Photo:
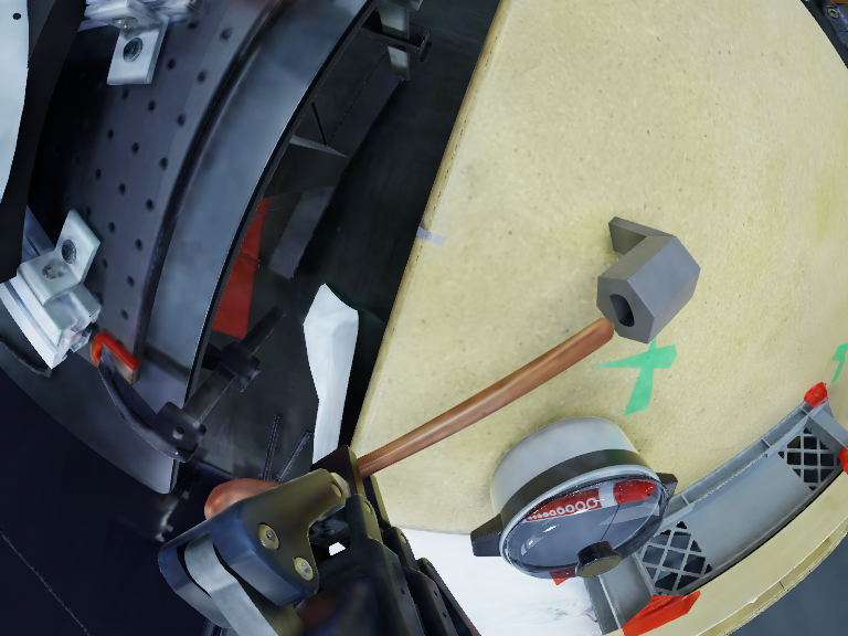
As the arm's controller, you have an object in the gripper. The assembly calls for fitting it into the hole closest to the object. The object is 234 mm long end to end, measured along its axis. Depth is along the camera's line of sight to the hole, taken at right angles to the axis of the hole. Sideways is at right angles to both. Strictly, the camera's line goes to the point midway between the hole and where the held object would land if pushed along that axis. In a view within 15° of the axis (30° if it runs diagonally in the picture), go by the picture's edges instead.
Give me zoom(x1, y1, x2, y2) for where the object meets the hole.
zoom(530, 260, 660, 390)
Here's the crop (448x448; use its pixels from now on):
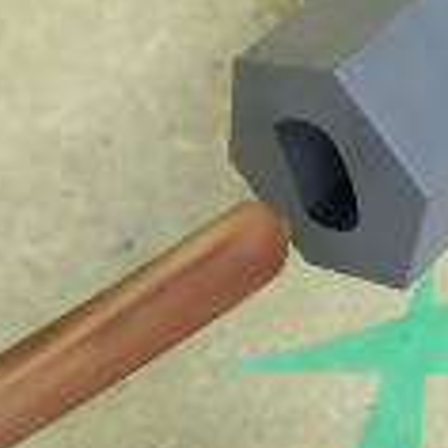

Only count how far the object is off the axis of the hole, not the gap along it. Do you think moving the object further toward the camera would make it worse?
No

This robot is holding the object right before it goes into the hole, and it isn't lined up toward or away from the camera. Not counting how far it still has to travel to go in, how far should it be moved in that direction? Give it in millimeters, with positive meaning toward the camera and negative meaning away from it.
+4 mm

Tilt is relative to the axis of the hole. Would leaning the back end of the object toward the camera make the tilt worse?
No

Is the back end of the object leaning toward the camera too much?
No

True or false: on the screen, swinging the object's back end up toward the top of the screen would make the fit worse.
True

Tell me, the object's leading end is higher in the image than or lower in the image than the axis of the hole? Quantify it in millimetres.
1 mm lower

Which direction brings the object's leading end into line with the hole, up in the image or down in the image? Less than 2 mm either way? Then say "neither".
neither
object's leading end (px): (285, 222)
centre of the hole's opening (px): (320, 176)
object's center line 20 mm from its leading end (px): (164, 303)
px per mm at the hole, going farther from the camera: 4.2
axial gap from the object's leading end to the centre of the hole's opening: 6 mm
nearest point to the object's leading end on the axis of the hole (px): (291, 202)
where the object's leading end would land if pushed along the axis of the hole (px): (314, 196)
